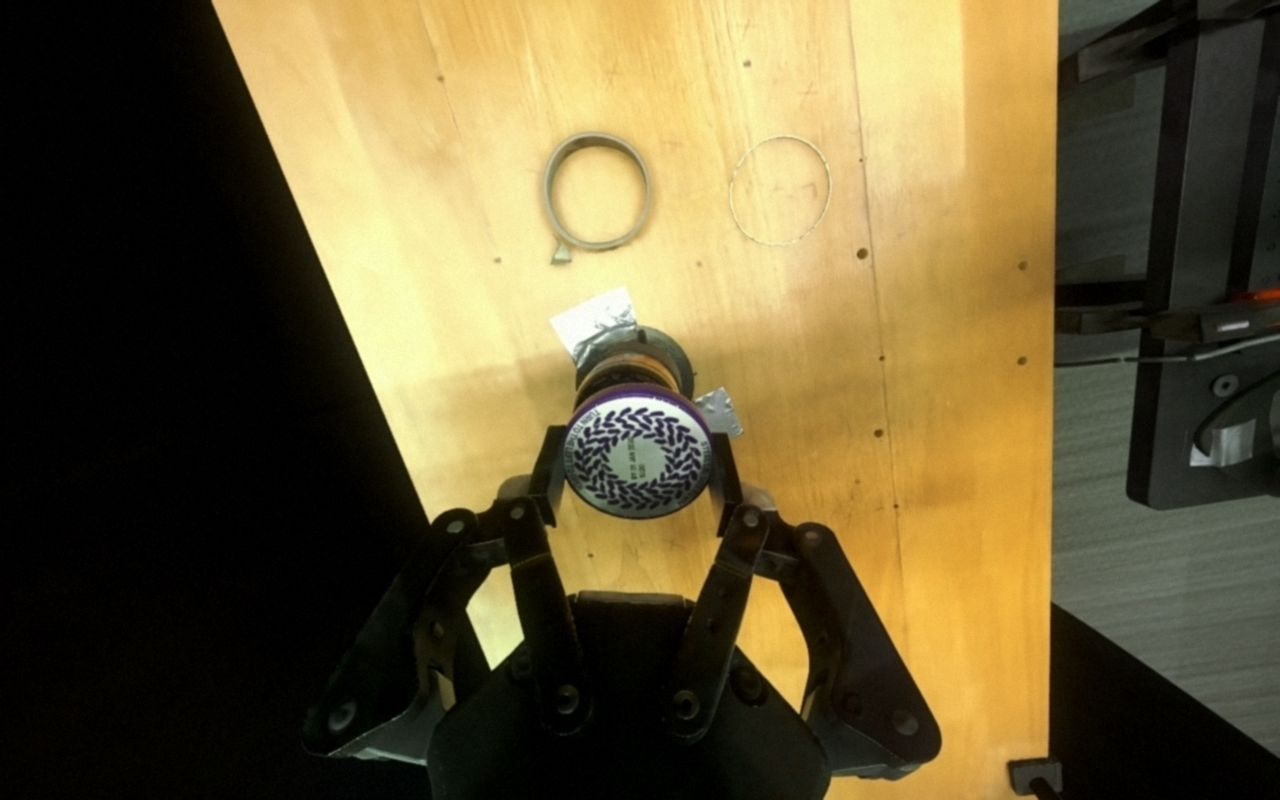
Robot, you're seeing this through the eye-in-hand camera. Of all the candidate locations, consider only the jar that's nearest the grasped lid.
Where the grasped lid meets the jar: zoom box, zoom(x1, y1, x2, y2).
zoom(490, 300, 740, 550)
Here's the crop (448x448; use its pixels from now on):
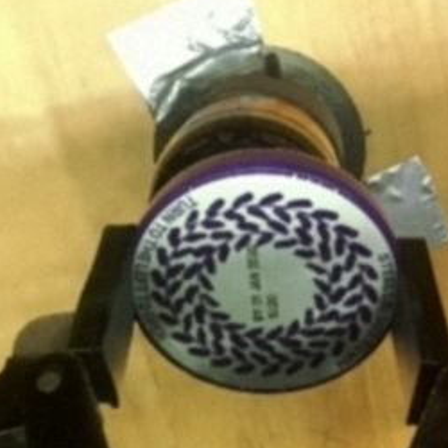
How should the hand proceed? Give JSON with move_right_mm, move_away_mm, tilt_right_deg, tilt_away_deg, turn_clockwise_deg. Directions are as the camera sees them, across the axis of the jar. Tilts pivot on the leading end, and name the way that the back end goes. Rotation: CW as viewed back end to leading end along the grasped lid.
{"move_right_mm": -8.1, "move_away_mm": 6.4, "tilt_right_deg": -2, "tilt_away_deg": -13, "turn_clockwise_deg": 0}
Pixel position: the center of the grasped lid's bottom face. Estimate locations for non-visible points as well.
x=265, y=267
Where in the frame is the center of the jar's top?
x=239, y=235
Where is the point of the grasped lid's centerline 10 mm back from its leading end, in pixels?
x=263, y=291
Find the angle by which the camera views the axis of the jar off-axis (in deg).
19°
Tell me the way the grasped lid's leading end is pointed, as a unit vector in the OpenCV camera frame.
[0.02, -0.45, 0.89]
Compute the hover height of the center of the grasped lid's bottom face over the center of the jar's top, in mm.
40.7 mm
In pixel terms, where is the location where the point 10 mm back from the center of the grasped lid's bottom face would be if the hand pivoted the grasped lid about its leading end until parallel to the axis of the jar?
x=263, y=283
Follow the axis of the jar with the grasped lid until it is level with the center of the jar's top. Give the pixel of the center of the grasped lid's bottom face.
x=268, y=219
